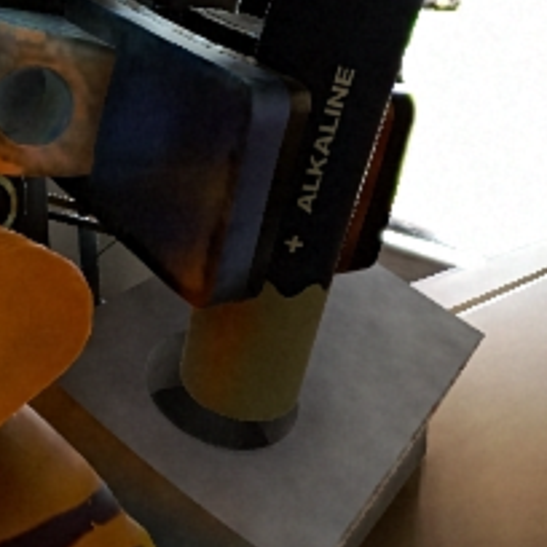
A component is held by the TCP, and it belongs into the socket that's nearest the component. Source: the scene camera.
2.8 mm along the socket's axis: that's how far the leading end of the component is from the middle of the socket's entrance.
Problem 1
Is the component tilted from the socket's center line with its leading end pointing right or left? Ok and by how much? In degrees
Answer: Right, 8°
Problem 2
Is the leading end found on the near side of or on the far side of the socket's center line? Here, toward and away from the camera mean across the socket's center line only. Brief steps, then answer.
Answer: Leading end at (237, 392), socket at (223, 386)
Gap along the axis ≈ 2.8 mm
Pushed straight in, it lands at (230, 407)
Its miss has a component of 16.5 px to the near side
Scale that way ≈ 5.73 px/mm
Offset = 16.5 / 5.73 = 2.9 mm
So: Near side
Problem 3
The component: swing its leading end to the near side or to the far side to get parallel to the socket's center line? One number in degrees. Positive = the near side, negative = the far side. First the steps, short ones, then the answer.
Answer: If it were straight, the component would be seen about 47° from end-on
It's seen about 55° from end-on
Its rear end leans 55 - 47 = 8° to the far side, so its leading end points to the near side
So: -8
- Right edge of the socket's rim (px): (297, 418)
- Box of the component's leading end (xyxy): [178, 357, 295, 431]
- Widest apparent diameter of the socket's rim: 162 px
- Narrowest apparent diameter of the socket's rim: 110 px
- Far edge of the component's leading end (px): (249, 362)
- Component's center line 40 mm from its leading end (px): (329, 54)
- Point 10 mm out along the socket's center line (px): (247, 327)
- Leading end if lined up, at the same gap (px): (229, 370)
